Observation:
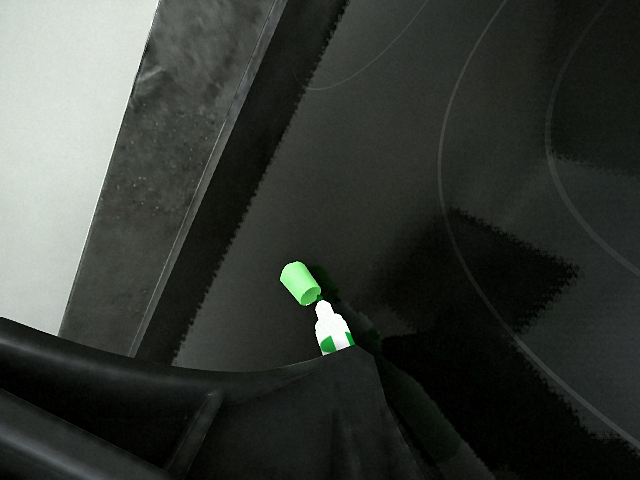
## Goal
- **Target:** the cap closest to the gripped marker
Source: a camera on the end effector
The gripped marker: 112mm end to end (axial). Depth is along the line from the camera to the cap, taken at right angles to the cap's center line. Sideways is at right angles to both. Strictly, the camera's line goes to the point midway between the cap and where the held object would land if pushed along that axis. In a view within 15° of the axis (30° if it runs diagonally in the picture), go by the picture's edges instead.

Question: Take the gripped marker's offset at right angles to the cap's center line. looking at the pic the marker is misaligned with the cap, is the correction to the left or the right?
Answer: to the left

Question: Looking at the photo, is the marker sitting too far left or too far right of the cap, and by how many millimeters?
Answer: Too far right, 4.0 mm

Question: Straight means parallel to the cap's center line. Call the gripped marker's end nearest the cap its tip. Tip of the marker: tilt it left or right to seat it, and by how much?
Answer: Left by 15°

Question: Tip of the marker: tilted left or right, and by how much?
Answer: Right by 15°

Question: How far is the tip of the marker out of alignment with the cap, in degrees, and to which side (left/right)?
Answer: 15 degrees, right
